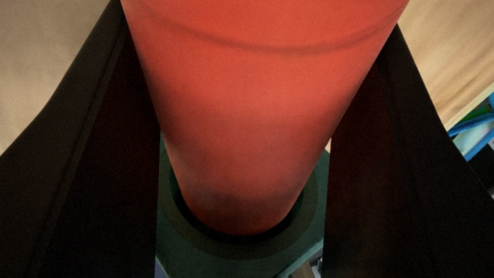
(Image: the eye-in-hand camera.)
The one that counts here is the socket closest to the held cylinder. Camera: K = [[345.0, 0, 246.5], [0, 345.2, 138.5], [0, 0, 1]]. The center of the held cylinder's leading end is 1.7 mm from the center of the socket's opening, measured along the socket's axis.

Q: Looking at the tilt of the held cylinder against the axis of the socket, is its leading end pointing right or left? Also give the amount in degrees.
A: 0 degrees
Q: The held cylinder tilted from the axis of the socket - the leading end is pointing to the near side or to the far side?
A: Far side
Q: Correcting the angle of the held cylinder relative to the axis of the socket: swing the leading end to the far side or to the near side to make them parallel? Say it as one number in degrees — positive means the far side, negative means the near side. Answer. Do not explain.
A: -6
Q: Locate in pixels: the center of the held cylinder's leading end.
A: (238, 177)
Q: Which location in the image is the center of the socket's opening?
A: (236, 179)
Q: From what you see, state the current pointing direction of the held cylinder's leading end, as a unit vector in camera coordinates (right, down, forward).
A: [-0.06, 0.47, 0.88]
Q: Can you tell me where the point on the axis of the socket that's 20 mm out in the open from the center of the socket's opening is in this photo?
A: (240, 146)
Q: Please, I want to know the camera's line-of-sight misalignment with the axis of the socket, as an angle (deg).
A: 28 degrees
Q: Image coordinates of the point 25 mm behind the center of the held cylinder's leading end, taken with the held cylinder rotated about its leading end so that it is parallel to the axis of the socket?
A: (243, 132)
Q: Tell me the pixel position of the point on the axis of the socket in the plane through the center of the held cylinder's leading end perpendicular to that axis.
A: (237, 177)
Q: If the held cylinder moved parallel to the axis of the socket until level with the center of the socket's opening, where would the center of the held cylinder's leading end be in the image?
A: (238, 179)
